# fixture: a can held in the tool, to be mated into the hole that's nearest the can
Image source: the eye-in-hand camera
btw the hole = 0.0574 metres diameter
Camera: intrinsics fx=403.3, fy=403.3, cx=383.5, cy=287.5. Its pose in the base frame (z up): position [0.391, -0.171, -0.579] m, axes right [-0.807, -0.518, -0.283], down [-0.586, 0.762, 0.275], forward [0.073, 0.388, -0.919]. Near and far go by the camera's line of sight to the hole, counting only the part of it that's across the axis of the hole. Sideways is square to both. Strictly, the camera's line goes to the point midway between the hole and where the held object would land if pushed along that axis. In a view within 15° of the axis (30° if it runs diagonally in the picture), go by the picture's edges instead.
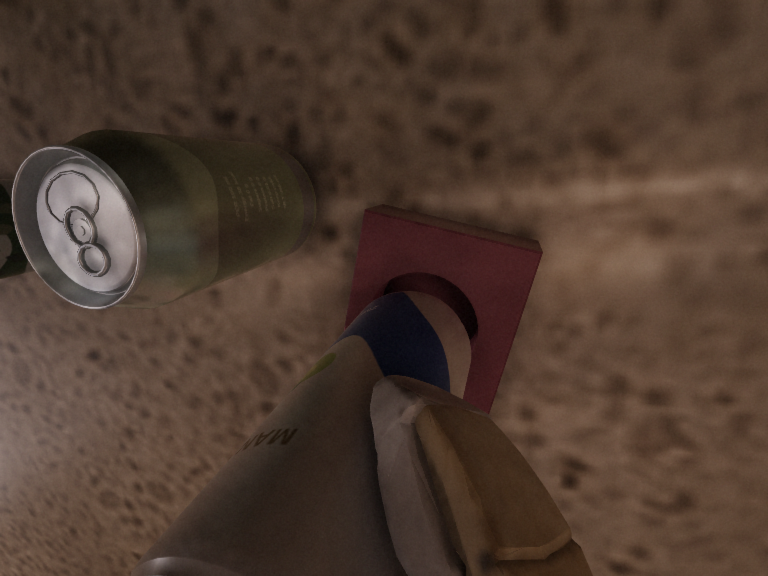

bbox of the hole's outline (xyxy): [367, 272, 477, 377]
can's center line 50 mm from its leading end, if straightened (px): [384, 395]
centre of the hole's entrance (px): [420, 326]
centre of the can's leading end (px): [415, 338]
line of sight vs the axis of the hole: 24°
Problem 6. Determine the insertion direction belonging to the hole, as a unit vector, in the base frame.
[0.00, 0.00, -1.00]
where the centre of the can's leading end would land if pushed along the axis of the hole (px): [423, 322]
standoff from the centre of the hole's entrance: 21 mm
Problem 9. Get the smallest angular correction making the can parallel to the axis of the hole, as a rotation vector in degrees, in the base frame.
[4, 1, 0]
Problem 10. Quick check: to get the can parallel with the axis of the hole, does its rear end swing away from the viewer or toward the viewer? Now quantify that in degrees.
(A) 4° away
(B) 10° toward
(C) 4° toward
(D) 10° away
C
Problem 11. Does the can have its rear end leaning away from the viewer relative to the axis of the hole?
yes
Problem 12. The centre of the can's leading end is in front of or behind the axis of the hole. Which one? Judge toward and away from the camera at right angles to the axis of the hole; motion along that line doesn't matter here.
in front
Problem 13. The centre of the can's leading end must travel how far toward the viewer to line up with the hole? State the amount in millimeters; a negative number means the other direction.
-3
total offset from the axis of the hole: 3 mm
